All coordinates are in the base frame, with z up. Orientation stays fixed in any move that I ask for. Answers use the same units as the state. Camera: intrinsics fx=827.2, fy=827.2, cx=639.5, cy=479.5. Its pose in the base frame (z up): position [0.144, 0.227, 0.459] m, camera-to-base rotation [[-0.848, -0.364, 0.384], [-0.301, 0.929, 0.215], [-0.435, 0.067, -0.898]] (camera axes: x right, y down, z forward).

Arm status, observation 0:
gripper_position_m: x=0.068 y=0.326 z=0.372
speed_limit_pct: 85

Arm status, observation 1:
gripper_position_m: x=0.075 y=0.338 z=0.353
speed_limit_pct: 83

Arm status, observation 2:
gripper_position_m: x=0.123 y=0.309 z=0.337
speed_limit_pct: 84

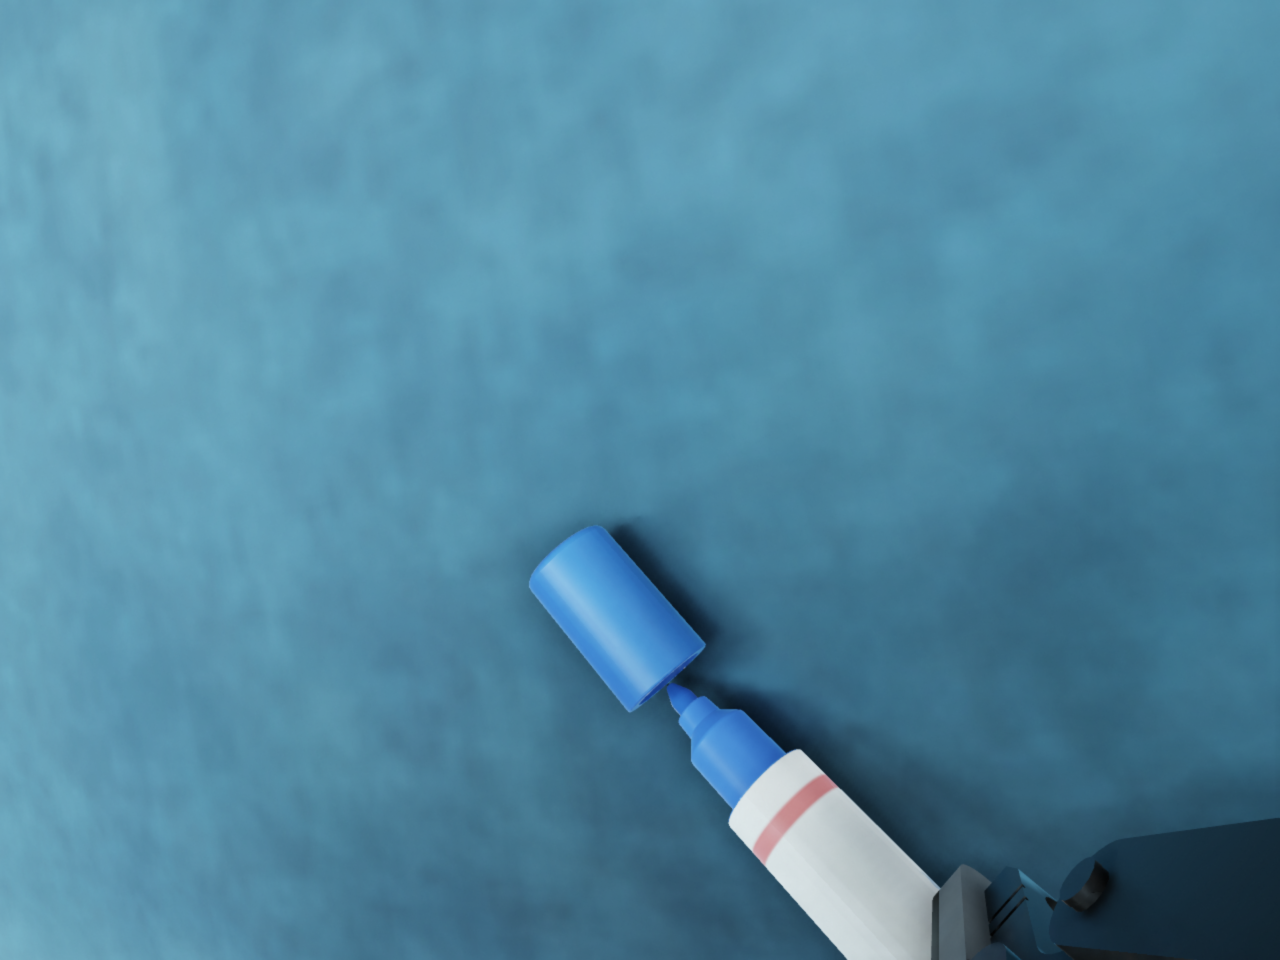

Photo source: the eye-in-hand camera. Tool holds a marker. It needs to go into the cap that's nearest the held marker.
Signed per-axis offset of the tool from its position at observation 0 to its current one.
x=0.055 y=-0.017 z=-0.035
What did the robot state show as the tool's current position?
x=0.123 y=0.309 z=0.337
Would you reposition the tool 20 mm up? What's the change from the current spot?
x=0.000 y=0.000 z=0.020
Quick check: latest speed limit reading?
84%
